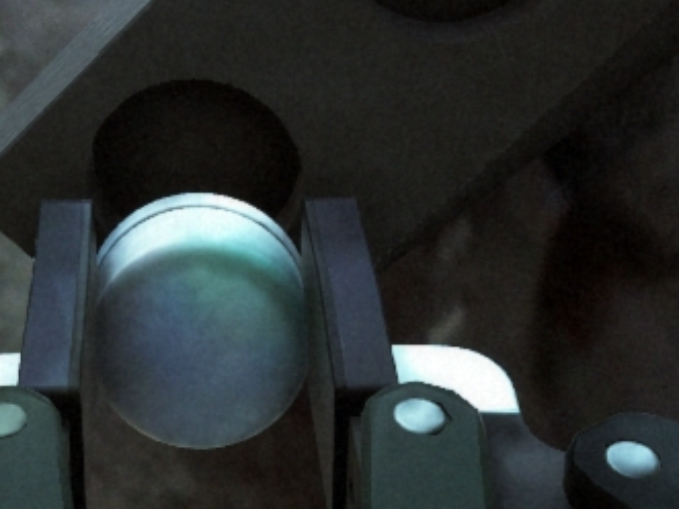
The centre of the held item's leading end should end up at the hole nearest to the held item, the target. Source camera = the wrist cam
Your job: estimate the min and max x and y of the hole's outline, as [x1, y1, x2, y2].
[86, 79, 302, 277]
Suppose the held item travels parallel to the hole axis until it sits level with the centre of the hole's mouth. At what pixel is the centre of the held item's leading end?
(201, 249)
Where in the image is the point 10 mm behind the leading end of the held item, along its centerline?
(201, 328)
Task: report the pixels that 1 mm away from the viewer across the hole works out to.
6.7
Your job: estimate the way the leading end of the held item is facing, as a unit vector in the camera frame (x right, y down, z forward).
[0.00, -0.21, 0.98]
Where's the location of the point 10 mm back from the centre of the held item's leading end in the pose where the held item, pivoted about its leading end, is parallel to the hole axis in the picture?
(195, 337)
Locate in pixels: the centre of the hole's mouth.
(193, 180)
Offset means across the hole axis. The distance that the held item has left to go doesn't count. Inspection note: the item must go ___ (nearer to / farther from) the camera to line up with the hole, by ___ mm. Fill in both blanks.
Nearer to, 10.4 mm
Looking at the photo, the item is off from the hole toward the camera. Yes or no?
No
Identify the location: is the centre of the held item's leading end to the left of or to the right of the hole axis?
Right
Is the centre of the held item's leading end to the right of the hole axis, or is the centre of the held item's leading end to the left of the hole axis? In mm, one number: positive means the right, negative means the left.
+1.9
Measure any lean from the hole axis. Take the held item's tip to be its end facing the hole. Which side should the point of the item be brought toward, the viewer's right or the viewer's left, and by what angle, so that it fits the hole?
The viewer's right, 4°
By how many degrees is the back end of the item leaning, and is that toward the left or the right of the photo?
4°, toward the right.
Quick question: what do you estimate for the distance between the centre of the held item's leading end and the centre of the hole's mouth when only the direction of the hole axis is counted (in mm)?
14.1 mm
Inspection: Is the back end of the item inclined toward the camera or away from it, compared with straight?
The back end is inclined 7° toward the camera.
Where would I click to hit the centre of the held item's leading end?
(198, 298)
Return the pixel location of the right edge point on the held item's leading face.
(308, 305)
